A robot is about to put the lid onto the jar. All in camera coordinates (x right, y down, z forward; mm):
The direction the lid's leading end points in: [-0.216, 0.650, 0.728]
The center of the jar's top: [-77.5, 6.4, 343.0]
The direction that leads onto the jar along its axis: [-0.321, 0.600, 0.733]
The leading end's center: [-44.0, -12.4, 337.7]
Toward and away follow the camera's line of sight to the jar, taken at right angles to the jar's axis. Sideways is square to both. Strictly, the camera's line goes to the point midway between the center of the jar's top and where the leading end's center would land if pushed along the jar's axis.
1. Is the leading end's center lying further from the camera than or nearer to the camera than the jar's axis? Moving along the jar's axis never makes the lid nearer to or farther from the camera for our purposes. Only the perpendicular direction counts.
Further

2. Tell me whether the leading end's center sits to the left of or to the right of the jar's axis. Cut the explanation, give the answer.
Right

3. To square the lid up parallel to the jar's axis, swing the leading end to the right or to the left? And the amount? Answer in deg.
Left, 6°

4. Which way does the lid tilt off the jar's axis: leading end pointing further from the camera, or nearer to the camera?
Nearer
